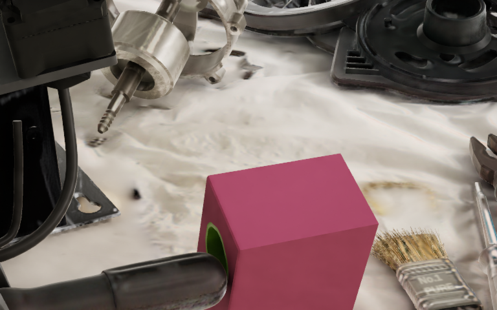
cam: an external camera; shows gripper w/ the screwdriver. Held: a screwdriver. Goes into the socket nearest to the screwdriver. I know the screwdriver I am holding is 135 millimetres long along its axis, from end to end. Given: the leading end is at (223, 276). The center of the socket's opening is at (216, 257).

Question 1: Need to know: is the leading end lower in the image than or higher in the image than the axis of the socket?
lower
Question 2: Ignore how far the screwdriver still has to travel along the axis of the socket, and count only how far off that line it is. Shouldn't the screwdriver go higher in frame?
Yes
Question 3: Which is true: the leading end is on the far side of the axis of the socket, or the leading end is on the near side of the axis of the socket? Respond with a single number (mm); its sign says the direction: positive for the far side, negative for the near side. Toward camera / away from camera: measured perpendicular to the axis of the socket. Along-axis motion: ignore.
-8
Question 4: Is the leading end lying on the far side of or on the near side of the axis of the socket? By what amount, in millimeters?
near side, 8 mm
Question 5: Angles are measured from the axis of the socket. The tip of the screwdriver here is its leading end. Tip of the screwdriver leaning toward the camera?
No
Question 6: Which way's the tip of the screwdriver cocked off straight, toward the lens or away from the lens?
Away
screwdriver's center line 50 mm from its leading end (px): (85, 304)
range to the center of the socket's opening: 41.1 cm
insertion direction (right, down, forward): [0.94, -0.15, 0.31]
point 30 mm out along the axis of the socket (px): (136, 272)
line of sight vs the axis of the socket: 74°
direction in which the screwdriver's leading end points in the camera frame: [0.92, -0.15, 0.36]
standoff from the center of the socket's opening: 1 mm
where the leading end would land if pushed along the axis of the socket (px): (226, 275)
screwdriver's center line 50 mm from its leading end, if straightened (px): (84, 303)
